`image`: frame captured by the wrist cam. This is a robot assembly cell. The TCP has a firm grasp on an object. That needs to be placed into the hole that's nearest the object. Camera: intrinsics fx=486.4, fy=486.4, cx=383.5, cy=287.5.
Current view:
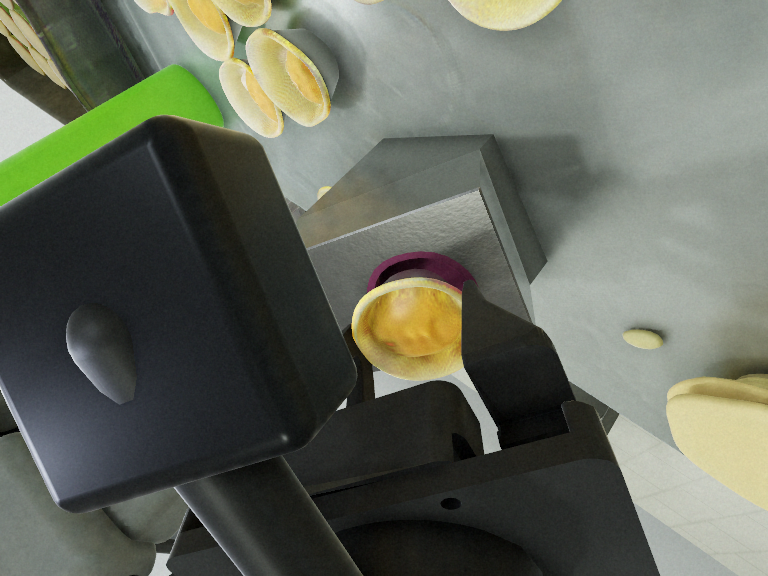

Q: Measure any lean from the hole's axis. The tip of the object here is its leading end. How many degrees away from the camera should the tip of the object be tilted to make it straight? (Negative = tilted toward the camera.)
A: -3°
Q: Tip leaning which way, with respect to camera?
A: Away from the camera.
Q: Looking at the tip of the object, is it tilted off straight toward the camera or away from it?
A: Away
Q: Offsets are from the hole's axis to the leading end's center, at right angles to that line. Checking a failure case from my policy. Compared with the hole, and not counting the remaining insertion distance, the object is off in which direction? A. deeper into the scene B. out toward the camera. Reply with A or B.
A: B
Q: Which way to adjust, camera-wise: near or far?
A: Far.
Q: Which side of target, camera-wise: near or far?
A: Near.
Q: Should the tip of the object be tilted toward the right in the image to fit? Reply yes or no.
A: yes
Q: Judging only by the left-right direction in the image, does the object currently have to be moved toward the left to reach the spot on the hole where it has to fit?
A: No
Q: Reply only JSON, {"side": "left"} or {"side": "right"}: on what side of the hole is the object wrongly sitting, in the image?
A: {"side": "left"}
